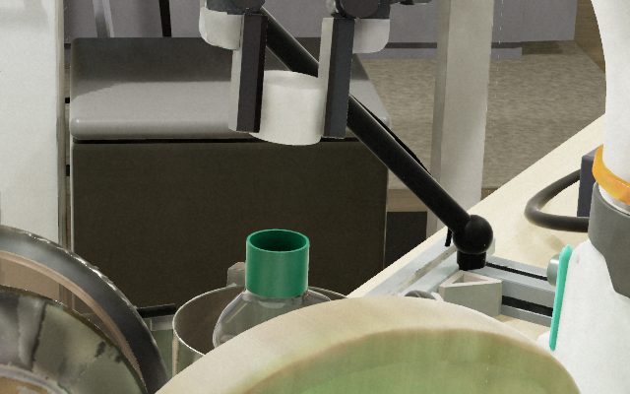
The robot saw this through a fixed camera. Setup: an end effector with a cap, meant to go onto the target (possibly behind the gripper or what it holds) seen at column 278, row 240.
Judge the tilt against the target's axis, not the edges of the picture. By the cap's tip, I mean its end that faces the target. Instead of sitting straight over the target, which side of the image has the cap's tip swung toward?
Left

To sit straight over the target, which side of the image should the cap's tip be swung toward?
Right

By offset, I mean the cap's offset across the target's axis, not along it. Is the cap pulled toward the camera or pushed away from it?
pushed

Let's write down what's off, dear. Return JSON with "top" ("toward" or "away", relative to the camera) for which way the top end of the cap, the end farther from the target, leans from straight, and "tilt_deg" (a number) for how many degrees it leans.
{"top": "away", "tilt_deg": 4}

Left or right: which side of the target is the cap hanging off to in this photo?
right

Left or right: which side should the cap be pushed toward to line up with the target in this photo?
left
